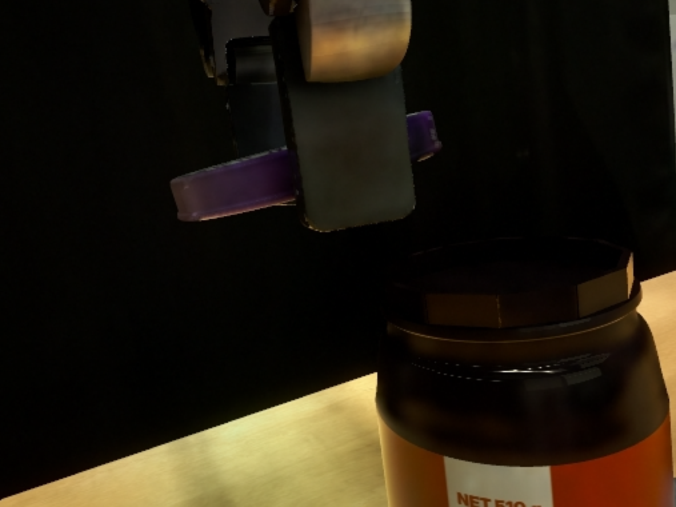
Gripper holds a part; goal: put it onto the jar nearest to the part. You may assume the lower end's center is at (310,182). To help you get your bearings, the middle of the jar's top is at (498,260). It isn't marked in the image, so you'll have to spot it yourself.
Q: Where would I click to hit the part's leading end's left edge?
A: (188,213)
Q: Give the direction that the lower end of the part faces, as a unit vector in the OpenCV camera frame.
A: [0.26, 0.94, 0.21]
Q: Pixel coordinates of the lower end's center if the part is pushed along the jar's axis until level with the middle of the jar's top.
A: (326,280)
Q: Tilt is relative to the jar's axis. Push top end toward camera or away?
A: away
